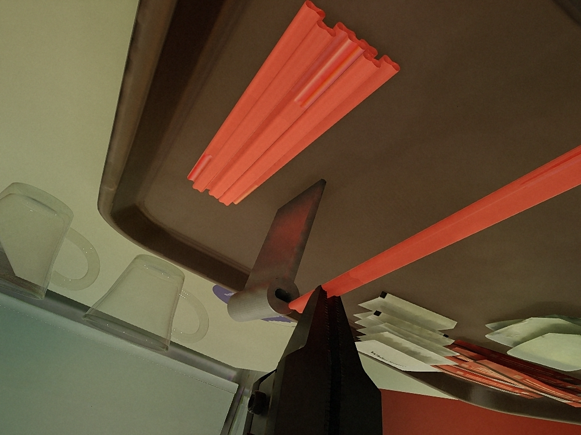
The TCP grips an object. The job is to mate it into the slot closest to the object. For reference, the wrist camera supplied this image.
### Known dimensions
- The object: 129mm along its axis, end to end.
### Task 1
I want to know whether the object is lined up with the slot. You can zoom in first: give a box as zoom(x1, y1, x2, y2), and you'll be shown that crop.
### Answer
zoom(240, 260, 340, 360)
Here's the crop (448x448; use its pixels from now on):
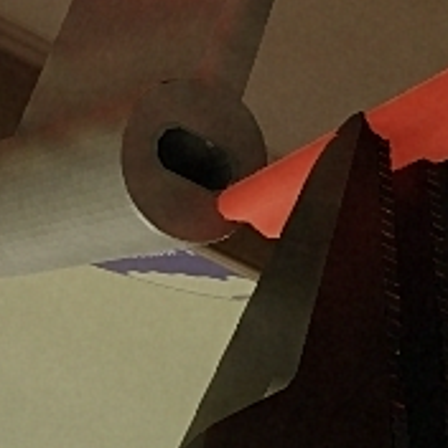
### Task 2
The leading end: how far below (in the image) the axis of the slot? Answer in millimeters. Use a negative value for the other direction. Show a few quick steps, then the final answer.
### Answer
Leading end at (251, 213), slot at (195, 159)
Gap along the axis ≈ 2.0 mm
Pushed straight in, it lands at (240, 215)
Its miss has a component of 65.1 px down in the image
Scale that way ≈ 11.8 px/mm
Offset = 65.1 / 11.8 = 5.5 mm
Answer: 5.5
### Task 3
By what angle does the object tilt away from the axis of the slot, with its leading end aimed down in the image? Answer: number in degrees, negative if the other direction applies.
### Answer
7
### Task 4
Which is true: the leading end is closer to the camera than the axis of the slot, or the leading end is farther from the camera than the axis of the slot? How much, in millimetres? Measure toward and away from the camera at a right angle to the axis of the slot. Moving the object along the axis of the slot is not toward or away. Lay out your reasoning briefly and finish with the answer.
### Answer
Leading end at (251, 213), slot at (195, 159)
Gap along the axis ≈ 2.0 mm
Pushed straight in, it lands at (240, 215)
Its miss has a component of 31.9 px farther from the camera
Scale that way ≈ 10.32 px/mm
Offset = 31.9 / 10.32 = 3.1 mm
Answer: Farther, 3.1 mm
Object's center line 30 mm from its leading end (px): (431, 123)
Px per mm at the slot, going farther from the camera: 10.4
